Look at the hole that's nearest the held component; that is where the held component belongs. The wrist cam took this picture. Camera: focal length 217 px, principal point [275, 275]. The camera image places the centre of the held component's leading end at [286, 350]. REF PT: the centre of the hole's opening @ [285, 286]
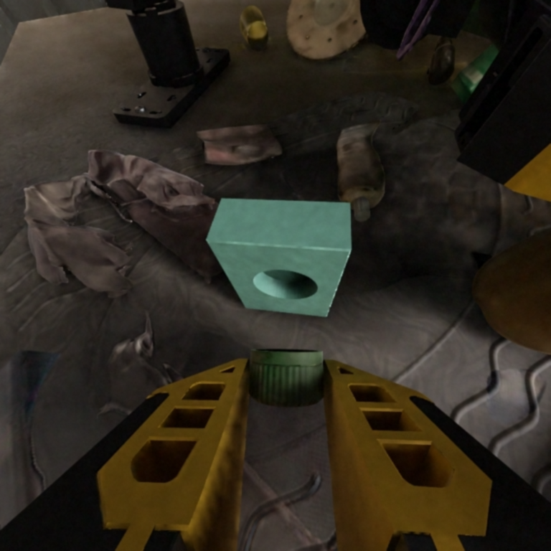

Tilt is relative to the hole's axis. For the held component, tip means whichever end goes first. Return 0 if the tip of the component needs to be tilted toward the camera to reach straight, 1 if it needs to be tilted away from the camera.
1
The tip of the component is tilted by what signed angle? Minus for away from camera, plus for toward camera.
+12°
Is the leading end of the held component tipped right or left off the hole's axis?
Left
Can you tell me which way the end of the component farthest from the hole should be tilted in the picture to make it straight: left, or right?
Left
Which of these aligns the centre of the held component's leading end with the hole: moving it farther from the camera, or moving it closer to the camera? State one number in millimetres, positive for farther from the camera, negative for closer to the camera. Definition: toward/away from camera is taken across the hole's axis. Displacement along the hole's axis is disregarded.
+0.4
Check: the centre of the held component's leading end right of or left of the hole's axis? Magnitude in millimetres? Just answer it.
4.1 mm right
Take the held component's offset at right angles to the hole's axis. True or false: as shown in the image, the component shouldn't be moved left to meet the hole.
False
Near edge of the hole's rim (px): [286, 270]
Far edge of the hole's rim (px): [284, 298]
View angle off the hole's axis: 64°
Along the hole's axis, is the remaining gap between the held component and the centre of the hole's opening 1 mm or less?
No
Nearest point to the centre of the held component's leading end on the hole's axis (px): [276, 348]
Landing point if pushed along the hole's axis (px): [293, 286]
